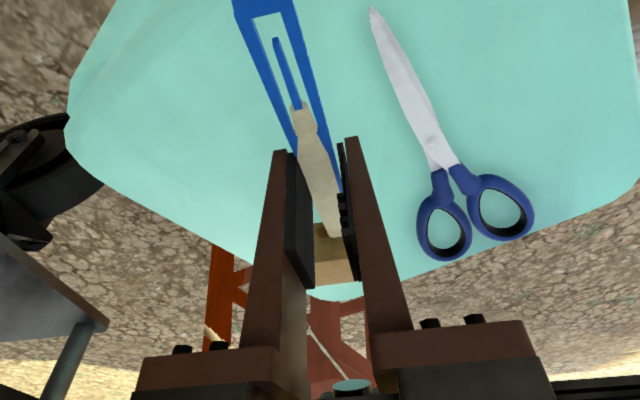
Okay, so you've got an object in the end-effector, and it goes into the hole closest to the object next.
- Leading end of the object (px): (341, 233)
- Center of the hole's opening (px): (328, 231)
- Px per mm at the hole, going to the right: 1.9
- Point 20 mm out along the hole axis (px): (325, 212)
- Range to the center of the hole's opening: 17.6 cm
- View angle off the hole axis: 26.3°
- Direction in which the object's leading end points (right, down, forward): [0.18, 0.43, 0.88]
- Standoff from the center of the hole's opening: 0.0026 m
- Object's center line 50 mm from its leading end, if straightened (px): (336, 176)
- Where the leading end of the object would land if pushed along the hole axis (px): (341, 235)
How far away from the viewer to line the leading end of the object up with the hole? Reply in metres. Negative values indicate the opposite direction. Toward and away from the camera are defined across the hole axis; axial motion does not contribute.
0.0033
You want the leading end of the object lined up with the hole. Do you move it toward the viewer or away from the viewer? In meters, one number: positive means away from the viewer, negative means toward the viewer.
0.0033
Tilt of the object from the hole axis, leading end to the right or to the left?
Right
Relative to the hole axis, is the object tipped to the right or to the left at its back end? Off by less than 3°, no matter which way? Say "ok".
Left
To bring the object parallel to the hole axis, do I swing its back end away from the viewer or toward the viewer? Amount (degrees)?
Away, 4.9°
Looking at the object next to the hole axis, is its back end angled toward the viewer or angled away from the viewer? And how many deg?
Toward, 4.9°
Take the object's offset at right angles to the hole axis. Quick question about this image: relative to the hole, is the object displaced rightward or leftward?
It's displaced rightward.
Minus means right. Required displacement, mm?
6.3 mm
